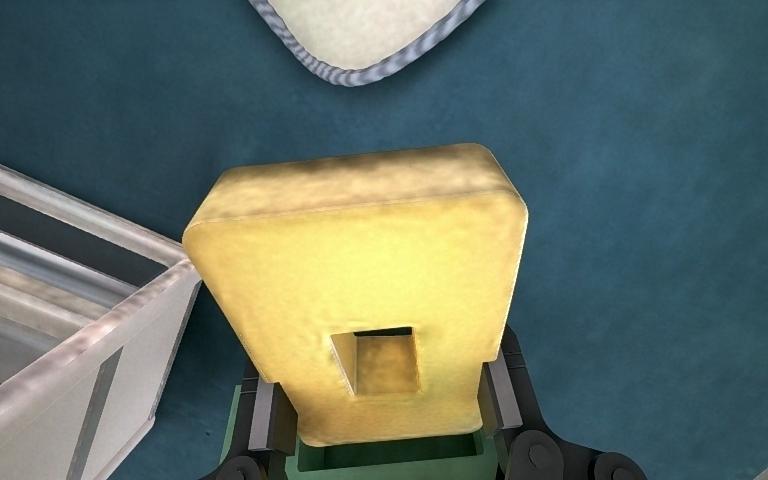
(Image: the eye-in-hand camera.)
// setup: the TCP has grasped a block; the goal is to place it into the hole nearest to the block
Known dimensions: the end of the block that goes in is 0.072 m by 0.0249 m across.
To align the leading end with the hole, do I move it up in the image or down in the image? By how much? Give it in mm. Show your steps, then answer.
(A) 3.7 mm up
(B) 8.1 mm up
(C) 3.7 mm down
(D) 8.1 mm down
Leading end at (391, 410), hole at (386, 422)
Gap along the axis ≈ 4.4 mm
Pushed straight in, it lands at (393, 412)
Its miss has a component of 9.2 px up in the image
Scale that way ≈ 2.51 px/mm
Offset = 9.2 / 2.51 = 3.7 mm
Final answer: C
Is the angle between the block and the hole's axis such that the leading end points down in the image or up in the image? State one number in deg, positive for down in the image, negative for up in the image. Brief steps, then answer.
Leading end at (391, 410)
50 mm back along its center line: (380, 344)
If it were straight, that would be at (370, 371)
The difference has a component of 27.3 px up in the image
At about 3.0 px/mm, that's 27.3 / 3.0 = 9.1 mm
Its tail end leans asin(9.1 / 50) = 10° that way, so its leading end points down in the image
Final answer: 10
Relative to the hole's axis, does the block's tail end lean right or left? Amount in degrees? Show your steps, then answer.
Leading end at (391, 410)
50 mm back along its center line: (380, 344)
If it were straight, that would be at (370, 371)
The difference has a component of 8.8 px right
At about 2.99 px/mm, that's 8.8 / 2.99 = 2.9 mm
Its tail end leans asin(2.9 / 50) = 3° that way, so its leading end points left
Final answer: right, 3°
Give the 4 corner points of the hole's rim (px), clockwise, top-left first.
(303, 395), (468, 376), (485, 454), (296, 472)
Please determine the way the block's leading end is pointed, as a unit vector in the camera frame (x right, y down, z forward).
[0.09, 0.77, 0.64]
